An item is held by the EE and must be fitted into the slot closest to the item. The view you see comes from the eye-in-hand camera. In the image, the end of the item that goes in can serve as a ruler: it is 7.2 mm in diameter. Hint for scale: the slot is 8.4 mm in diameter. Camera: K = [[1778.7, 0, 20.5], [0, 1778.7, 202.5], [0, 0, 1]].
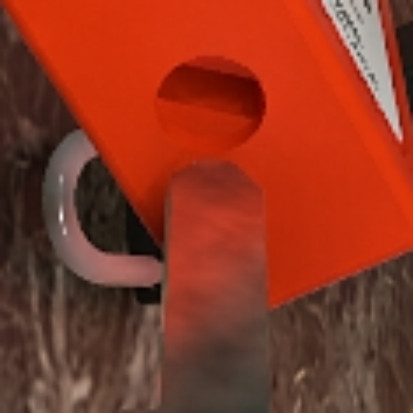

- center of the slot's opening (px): (210, 105)
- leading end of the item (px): (216, 170)
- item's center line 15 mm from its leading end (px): (214, 293)
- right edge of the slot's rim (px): (266, 104)
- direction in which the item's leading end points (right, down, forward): [0.09, -0.58, 0.81]
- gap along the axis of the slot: 2 mm
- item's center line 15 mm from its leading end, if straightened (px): (216, 281)
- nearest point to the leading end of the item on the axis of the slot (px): (210, 115)
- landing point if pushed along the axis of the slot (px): (216, 160)

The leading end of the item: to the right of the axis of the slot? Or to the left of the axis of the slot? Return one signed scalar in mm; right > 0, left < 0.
0

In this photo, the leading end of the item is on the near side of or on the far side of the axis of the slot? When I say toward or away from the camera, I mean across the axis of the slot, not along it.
far side

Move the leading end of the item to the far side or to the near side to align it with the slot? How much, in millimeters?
5 mm to the near side

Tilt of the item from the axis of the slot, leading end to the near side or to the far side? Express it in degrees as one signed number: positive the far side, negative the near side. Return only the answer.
-4

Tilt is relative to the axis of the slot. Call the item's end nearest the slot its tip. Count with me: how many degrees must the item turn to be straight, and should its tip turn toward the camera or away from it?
4 degrees, away from the camera.
